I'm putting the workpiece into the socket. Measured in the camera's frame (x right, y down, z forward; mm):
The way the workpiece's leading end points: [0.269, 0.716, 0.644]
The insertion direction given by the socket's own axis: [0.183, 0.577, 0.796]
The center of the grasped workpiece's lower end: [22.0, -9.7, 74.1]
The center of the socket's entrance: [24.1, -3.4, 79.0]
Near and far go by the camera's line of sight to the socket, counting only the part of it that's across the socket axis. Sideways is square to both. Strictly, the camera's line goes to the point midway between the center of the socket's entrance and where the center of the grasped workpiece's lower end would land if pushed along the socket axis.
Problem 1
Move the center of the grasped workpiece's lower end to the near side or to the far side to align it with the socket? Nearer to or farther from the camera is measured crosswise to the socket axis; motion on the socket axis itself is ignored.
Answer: near side
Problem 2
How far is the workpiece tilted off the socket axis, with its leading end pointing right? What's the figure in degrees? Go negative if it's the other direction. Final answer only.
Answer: 8
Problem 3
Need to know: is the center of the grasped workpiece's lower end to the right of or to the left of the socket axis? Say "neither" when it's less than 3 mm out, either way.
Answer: neither
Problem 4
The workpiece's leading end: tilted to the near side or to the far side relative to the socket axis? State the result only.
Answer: near side
